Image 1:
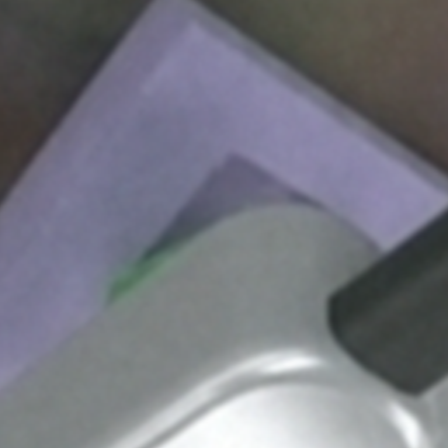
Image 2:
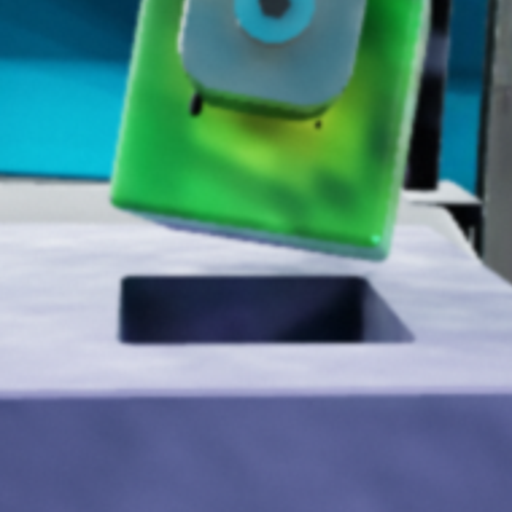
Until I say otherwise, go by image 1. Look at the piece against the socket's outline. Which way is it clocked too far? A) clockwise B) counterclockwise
A
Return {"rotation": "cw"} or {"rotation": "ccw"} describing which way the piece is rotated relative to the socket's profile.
{"rotation": "cw"}
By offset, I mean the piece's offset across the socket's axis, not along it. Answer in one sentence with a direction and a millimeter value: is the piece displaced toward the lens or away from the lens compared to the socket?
It is displaced 2.5 mm away from the lens.
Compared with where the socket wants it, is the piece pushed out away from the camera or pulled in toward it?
Pushed out
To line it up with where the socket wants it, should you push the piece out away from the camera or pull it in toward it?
Pull in
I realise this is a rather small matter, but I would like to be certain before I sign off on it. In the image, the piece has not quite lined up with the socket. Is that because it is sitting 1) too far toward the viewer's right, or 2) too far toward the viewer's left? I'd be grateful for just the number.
2
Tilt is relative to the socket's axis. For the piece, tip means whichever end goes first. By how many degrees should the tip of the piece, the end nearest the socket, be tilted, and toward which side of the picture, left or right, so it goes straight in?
16° to the left
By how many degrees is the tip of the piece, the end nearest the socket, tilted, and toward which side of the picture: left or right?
16° to the right
